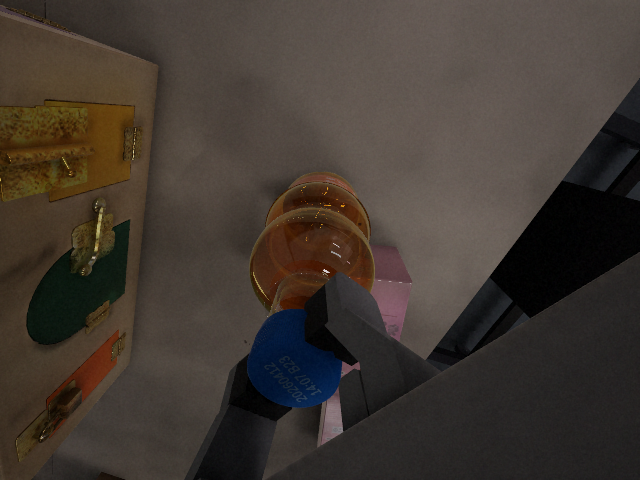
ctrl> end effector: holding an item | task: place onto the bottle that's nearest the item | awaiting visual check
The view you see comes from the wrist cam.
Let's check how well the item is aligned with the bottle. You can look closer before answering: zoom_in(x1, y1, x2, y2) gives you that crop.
zoom_in(220, 230, 380, 390)
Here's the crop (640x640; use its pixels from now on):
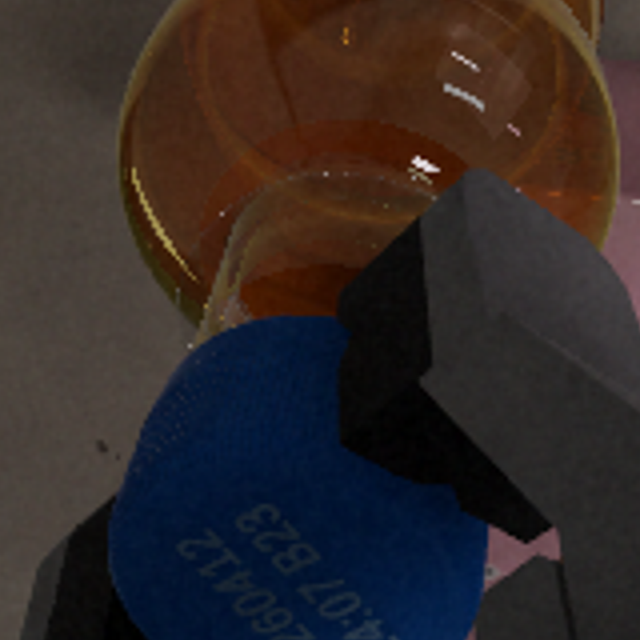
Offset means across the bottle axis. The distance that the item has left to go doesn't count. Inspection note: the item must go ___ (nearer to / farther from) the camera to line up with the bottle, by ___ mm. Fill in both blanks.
Nearer to, 1.9 mm
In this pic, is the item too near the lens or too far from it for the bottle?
Too far
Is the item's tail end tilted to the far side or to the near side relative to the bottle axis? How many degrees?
1° to the far side
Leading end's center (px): (321, 447)
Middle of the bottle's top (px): (340, 342)
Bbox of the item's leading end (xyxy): [158, 309, 490, 571]
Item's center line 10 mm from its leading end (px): (299, 545)
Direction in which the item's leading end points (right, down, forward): [0.11, -0.39, 0.91]
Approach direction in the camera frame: [0.05, -0.40, 0.92]
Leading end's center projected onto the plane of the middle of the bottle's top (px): (335, 358)
